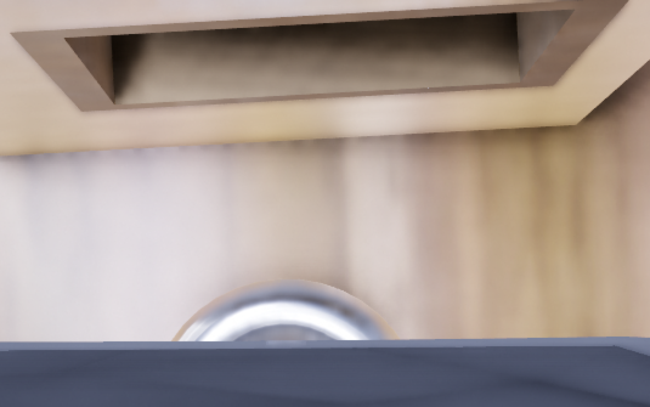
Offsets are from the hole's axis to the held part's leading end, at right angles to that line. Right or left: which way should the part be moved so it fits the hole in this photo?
right
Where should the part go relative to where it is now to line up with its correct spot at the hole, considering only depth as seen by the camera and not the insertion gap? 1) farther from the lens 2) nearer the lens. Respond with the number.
2
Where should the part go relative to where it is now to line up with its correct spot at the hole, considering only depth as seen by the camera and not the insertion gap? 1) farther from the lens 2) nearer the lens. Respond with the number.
2
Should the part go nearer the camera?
Yes
